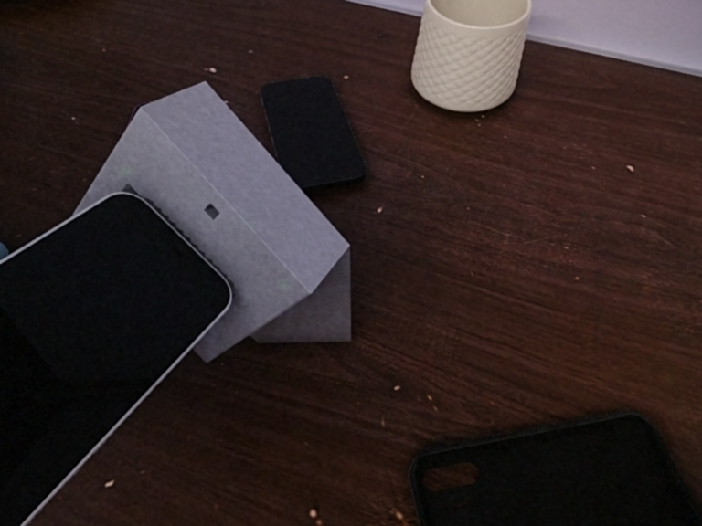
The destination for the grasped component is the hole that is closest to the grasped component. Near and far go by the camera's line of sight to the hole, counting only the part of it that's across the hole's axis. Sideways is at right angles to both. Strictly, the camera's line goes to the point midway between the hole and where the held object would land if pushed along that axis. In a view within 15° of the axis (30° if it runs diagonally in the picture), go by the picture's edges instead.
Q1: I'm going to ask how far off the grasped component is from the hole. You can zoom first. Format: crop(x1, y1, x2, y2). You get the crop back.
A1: crop(0, 60, 390, 450)
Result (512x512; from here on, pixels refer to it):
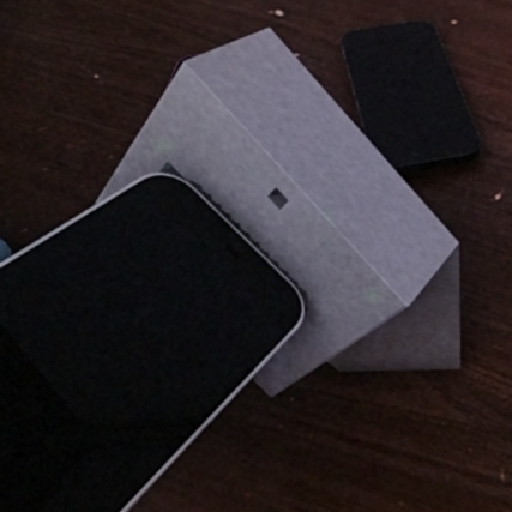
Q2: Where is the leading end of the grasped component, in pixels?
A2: (241, 240)
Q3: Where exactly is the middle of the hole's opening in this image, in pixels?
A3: (235, 243)
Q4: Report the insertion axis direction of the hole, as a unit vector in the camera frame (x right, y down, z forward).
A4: [0.39, -0.51, 0.77]
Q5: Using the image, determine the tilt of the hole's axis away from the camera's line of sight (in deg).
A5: 52
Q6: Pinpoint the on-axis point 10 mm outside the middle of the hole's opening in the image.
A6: (217, 256)
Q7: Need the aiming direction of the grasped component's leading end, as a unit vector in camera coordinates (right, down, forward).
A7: [0.41, -0.55, 0.72]
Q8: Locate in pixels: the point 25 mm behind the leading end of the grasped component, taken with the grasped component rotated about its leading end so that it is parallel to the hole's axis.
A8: (192, 277)
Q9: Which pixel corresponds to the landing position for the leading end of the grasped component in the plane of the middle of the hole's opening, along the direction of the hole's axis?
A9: (246, 236)
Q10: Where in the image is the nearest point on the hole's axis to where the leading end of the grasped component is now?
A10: (229, 247)
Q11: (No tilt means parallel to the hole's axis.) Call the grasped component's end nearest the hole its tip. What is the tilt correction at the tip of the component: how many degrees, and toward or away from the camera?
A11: 3° away from the camera
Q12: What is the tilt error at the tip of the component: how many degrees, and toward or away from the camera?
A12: 3° toward the camera
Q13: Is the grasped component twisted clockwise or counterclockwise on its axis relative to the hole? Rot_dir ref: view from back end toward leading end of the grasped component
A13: Counterclockwise
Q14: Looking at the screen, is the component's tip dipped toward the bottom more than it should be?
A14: No
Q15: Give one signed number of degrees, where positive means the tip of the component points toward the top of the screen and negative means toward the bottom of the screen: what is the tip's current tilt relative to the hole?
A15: 2
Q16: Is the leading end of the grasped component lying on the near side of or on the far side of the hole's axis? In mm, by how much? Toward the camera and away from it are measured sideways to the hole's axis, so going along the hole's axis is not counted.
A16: 7.4 mm to the near side
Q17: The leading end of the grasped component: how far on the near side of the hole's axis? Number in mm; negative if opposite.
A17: 7.4
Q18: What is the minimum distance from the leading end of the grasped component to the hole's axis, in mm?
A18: 7.4
